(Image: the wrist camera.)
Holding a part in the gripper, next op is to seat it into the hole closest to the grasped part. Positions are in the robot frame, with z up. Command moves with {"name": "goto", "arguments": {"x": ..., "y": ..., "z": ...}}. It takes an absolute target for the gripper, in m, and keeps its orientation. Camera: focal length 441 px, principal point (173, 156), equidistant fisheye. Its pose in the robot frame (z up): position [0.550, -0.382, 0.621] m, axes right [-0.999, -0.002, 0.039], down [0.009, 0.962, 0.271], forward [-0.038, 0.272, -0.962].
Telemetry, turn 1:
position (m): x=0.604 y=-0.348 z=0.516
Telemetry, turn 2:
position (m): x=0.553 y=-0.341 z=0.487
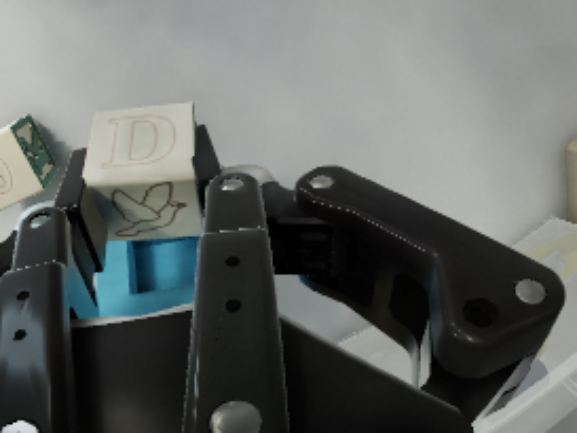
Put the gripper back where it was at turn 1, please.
{"name": "goto", "arguments": {"x": 0.604, "y": -0.348, "z": 0.516}}
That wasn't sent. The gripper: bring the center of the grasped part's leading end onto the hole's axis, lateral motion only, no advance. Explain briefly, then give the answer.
Now at x=0.553 y=-0.341 z=0.487
Move by x=0.000 y=0.001 z=0.003
x: 0.553 + 0.000 = 0.553
y: -0.341 + 0.001 = -0.340
z: 0.487 + 0.003 = 0.490
Final answer: {"name": "goto", "arguments": {"x": 0.553, "y": -0.340, "z": 0.490}}
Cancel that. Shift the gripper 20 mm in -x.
{"name": "goto", "arguments": {"x": 0.533, "y": -0.341, "z": 0.487}}
